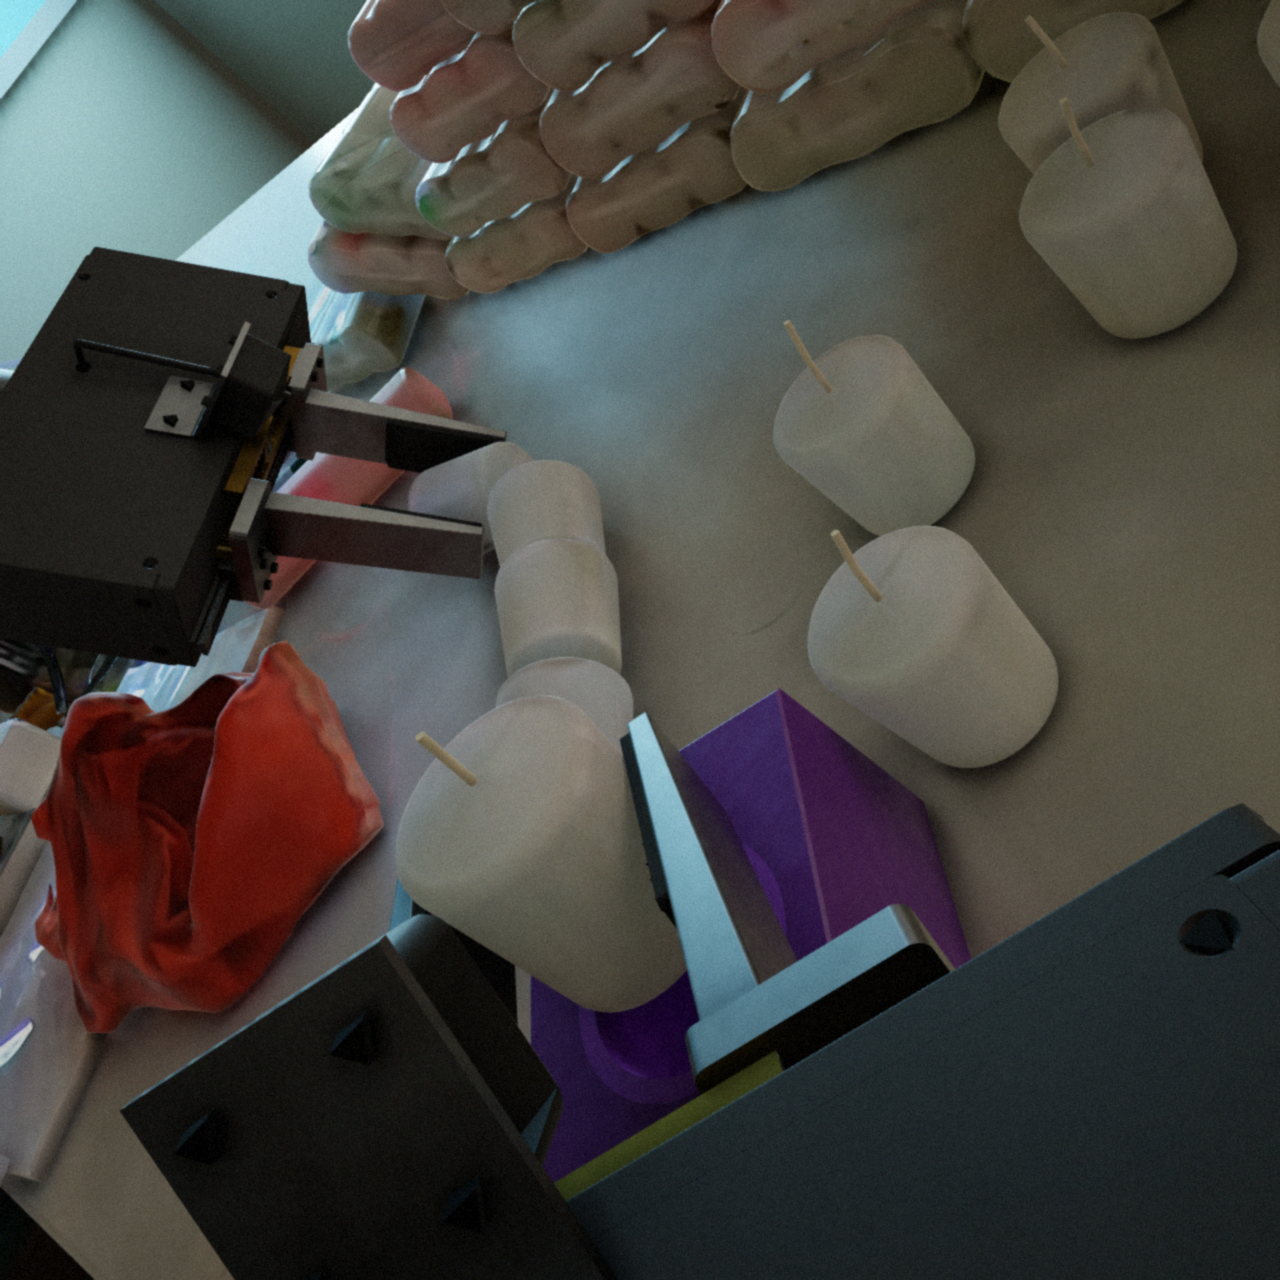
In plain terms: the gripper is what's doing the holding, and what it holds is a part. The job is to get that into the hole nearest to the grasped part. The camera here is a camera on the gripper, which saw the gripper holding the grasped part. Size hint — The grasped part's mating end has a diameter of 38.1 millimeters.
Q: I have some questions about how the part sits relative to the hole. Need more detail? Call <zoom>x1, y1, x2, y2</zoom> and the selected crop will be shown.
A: <zoom>190, 540, 930, 1280</zoom>
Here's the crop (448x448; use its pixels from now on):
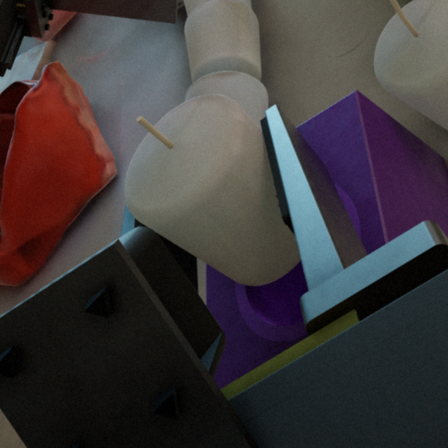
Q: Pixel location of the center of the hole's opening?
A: (294, 255)
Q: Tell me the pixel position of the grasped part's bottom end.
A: (272, 232)
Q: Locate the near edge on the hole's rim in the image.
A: (339, 280)
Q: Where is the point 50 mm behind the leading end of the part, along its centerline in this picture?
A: (157, 134)
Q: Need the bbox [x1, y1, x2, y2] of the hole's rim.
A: [244, 191, 349, 325]
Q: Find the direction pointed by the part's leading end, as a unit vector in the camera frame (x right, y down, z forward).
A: [0.58, 0.61, 0.54]
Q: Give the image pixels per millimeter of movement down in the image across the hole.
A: 3.6
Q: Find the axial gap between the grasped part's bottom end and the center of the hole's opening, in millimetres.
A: 6 mm
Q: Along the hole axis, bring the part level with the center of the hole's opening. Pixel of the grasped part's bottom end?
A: (287, 239)
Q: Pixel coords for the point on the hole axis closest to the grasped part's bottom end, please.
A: (279, 248)
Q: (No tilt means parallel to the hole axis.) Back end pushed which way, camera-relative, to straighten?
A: Away from the camera.
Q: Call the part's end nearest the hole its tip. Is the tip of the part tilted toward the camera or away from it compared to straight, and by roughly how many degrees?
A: Away from the camera, 2°
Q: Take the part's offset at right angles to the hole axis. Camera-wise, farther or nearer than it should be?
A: Farther
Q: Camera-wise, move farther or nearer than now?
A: Nearer
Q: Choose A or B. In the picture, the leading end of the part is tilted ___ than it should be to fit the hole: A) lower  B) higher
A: A
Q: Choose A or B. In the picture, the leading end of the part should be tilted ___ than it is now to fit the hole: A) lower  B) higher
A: B
